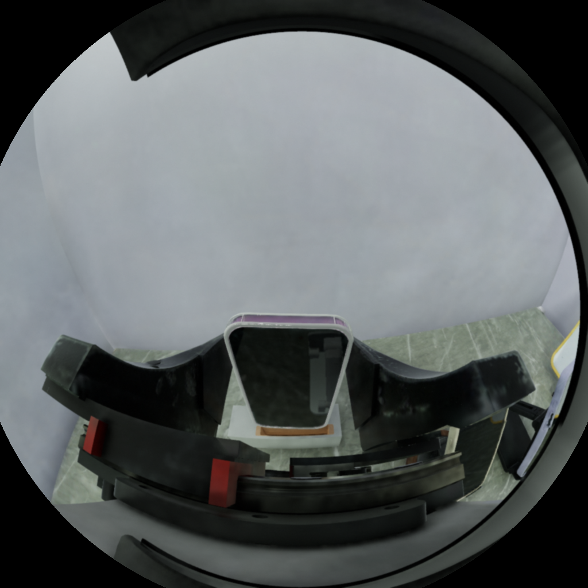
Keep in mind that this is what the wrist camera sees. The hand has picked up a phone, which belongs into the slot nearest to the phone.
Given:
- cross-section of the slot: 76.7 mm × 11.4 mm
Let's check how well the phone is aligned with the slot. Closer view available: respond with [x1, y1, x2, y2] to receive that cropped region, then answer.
[190, 280, 380, 470]
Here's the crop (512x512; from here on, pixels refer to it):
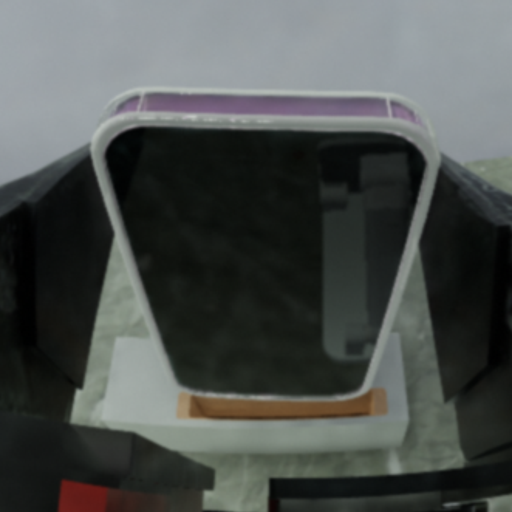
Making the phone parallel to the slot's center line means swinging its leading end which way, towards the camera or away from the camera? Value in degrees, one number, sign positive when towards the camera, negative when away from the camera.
1
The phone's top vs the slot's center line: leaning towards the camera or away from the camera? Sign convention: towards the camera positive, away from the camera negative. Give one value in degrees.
1
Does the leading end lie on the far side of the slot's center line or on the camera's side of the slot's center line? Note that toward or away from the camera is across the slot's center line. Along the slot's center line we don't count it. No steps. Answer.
Far side
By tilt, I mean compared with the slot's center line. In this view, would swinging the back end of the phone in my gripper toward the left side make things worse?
No
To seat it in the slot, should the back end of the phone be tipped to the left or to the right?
left
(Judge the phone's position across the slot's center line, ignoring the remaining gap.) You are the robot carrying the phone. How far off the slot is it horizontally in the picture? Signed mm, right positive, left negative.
-2.4 mm
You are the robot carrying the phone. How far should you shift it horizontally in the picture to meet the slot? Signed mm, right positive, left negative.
+2.4 mm
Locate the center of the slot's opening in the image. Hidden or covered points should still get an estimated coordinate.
(280, 406)
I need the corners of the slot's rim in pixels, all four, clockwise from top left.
(190, 393), (373, 389), (374, 414), (188, 417)
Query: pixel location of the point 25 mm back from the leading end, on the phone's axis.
(269, 365)
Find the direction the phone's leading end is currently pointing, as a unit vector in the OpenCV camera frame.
[-0.01, 0.82, 0.57]
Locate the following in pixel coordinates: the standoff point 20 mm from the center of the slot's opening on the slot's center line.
(276, 390)
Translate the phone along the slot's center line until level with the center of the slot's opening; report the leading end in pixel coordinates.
(273, 402)
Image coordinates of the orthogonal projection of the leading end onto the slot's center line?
(277, 393)
